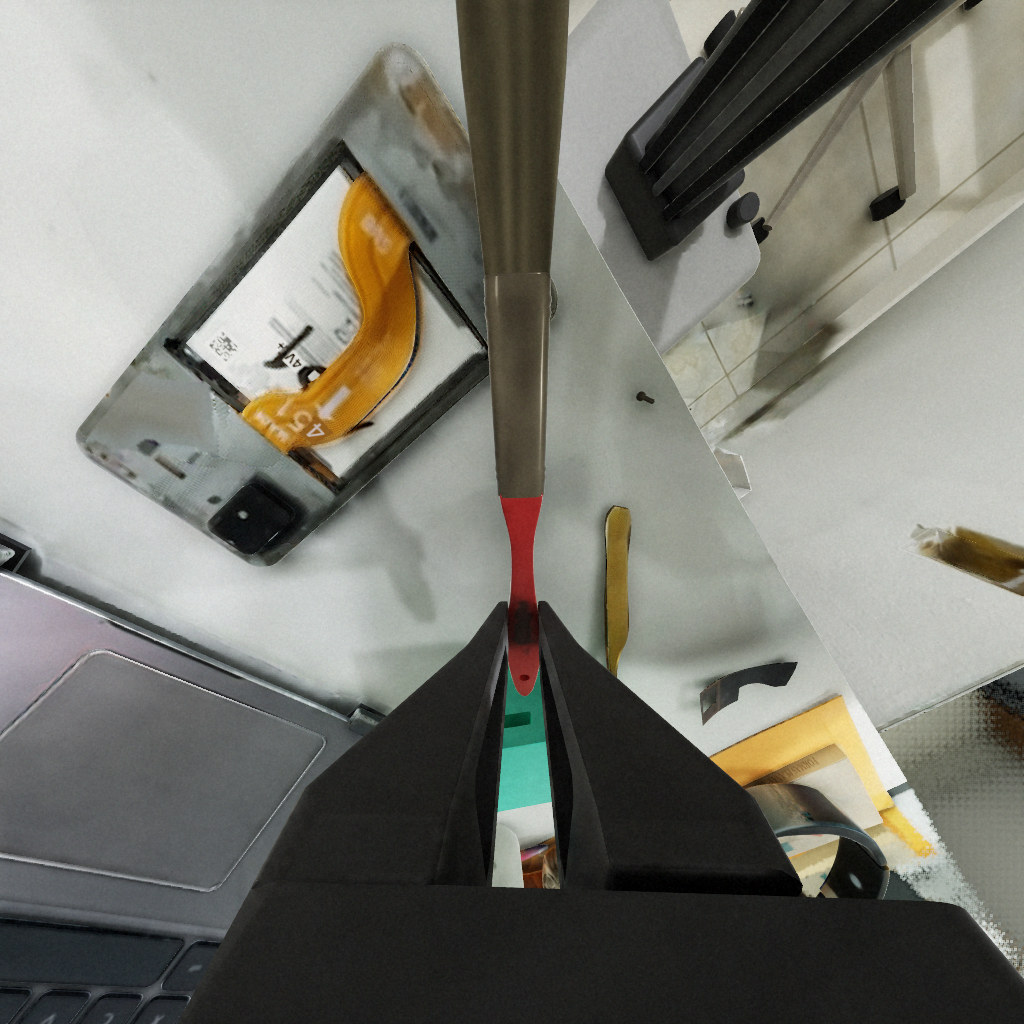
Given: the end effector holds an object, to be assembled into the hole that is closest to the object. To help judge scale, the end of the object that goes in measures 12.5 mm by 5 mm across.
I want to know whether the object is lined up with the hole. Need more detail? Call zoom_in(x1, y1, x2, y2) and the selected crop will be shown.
zoom_in(430, 540, 630, 740)
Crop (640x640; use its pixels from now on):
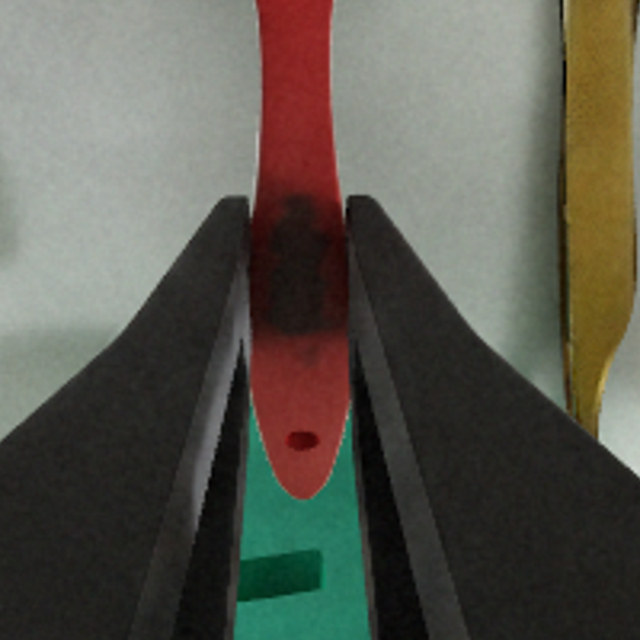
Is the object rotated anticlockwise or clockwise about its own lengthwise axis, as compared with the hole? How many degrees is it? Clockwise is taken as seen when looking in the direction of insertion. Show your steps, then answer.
Across its leading end, its midline runs from [286, 483] to [318, 482]
Matched to the hole, that would run from [286, 485] to [317, 480]
So it's rolled about 8° clockwise
Answer: Clockwise, 8°
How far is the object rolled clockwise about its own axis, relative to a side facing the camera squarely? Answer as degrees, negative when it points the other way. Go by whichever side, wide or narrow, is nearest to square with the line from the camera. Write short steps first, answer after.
Across its leading end, its midline runs from [286, 483] to [318, 482]
Square to the camera, that would run from [286, 483] to [318, 483]
So it's rolled about 1° anticlockwise
Answer: -1
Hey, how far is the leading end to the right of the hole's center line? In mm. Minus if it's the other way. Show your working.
Leading end at [302, 483], hole at [278, 575]
Gap along the axis ≈ 16.5 mm
Pushed straight in, it lands at [303, 562]
Its miss has a component of 25.4 px to the right
Scale that way ≈ 7.16 px/mm
Offset = 25.4 / 7.16 = 3.5 mm
Answer: 3.5
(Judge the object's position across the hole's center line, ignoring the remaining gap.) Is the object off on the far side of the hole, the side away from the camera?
Yes
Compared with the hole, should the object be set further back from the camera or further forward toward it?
Further forward
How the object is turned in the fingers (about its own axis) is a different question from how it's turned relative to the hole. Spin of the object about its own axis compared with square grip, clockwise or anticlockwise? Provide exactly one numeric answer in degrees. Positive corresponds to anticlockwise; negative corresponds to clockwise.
2
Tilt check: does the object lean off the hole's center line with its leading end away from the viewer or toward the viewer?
Away
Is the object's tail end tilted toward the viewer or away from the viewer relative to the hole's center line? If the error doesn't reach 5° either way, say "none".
Toward
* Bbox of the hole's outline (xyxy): [229, 547, 329, 603]
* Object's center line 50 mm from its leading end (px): [297, 229]
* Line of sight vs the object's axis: 28°
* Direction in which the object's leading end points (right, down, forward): [0.03, 0.85, 0.52]
